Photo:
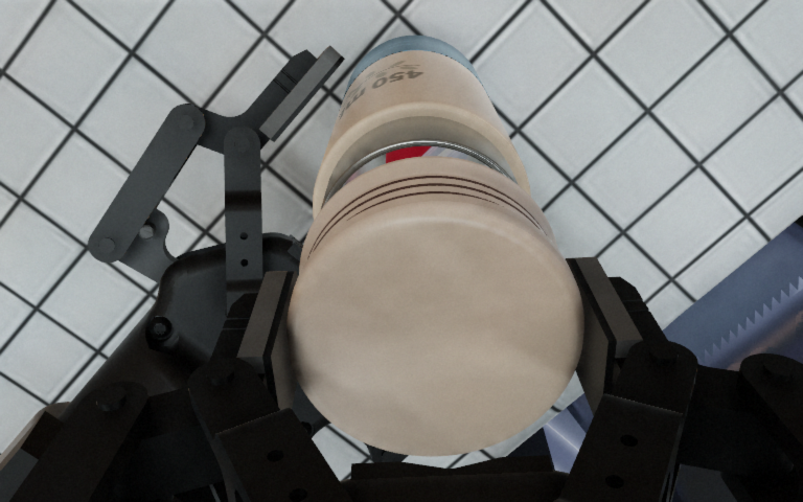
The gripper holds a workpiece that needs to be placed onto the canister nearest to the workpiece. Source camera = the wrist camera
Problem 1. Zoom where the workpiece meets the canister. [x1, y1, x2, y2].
[230, 20, 660, 450]
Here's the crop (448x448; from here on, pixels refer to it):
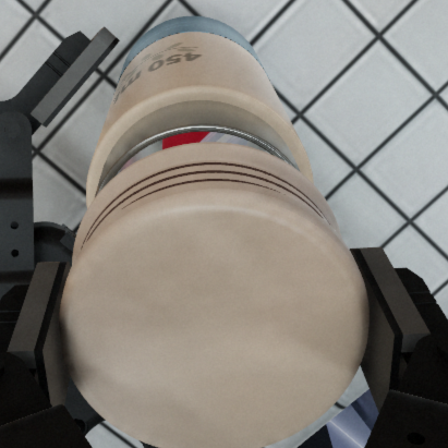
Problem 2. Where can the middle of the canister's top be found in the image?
[202, 234]
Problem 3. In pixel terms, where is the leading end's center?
[207, 268]
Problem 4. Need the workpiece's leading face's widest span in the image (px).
270 px
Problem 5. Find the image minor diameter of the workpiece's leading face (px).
236 px
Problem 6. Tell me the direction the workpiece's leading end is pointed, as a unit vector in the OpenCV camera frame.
[-0.02, -0.45, 0.89]
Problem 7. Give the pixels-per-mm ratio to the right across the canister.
4.0
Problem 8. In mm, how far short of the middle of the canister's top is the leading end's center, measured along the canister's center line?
10.6 mm
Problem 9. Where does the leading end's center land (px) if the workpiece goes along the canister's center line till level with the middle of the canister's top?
[206, 250]
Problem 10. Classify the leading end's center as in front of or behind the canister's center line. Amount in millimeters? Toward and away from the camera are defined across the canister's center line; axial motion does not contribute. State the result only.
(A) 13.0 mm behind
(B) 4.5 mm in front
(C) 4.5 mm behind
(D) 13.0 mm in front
C
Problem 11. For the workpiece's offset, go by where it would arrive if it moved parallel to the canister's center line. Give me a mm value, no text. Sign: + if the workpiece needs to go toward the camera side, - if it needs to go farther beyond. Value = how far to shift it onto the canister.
4.5
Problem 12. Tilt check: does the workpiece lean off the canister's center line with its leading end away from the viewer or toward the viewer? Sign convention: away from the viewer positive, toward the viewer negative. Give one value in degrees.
-3.4
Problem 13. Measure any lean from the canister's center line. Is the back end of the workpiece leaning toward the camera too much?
No
